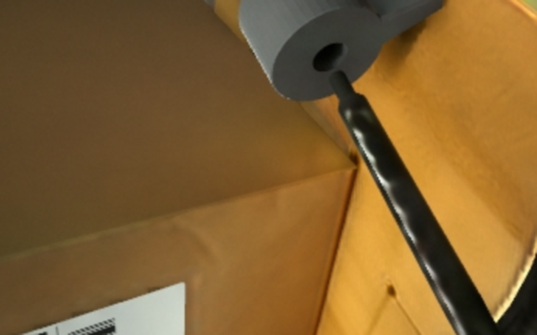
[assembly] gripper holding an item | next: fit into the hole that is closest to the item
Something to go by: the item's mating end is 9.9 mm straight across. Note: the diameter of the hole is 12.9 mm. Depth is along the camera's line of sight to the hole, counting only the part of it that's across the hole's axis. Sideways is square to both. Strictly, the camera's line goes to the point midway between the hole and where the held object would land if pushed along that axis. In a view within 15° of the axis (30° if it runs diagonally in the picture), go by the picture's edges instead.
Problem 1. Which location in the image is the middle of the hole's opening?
(330, 57)
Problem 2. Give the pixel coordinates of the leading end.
(336, 77)
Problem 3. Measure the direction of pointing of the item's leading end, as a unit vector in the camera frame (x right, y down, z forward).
[-0.37, -0.74, 0.56]
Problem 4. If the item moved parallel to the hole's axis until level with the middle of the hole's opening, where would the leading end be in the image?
(325, 60)
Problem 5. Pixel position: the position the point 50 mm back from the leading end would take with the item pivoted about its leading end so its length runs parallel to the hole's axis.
(416, 199)
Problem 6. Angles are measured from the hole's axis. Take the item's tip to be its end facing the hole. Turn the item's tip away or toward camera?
toward
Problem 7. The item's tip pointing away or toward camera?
away
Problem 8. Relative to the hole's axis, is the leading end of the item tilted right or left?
Right
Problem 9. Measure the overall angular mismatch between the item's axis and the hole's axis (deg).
6.0°
